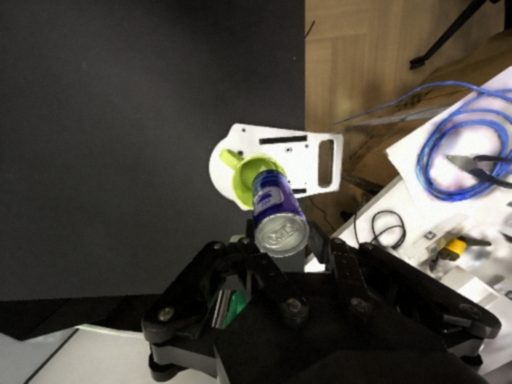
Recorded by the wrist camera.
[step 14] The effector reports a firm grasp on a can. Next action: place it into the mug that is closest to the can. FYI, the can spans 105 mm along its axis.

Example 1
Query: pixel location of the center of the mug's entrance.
(259, 184)
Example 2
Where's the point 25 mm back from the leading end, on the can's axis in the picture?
(271, 194)
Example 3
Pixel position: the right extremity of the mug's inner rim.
(286, 185)
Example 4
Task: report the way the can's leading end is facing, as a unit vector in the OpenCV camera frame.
[-0.03, -0.47, 0.88]
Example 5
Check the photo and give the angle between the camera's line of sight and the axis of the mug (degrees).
14
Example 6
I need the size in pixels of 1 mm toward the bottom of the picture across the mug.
0.6
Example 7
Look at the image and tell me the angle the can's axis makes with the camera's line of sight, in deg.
27
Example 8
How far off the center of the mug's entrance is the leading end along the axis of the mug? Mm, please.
Can't tell exactly when looking along the axis: roughly 0 to 25 mm. A look from the side would help.
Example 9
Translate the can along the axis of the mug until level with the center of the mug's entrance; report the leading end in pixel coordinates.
(269, 184)
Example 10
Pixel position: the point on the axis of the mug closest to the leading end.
(259, 186)
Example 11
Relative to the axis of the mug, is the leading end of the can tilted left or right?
Left
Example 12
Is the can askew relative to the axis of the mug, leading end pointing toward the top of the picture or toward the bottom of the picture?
Up
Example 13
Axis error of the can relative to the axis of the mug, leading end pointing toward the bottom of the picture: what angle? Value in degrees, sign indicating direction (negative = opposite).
-12
